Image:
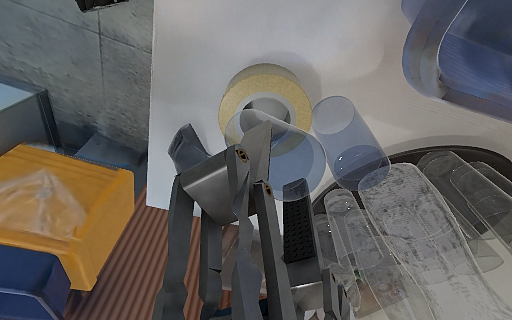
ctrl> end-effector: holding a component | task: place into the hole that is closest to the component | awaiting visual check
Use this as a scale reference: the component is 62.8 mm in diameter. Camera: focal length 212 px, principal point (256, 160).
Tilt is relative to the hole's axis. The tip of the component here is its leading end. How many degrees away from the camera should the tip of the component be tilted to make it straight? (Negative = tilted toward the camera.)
-21.1°
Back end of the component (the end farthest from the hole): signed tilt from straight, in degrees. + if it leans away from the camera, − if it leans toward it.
-21.1°
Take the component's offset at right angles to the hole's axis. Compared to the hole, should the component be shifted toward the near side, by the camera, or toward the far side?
Toward the near side, 8.9 mm.
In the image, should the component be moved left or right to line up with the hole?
Right
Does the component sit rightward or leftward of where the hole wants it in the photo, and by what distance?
Leftward, 18.4 mm
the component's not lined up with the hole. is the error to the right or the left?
to the left
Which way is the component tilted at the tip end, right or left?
Left
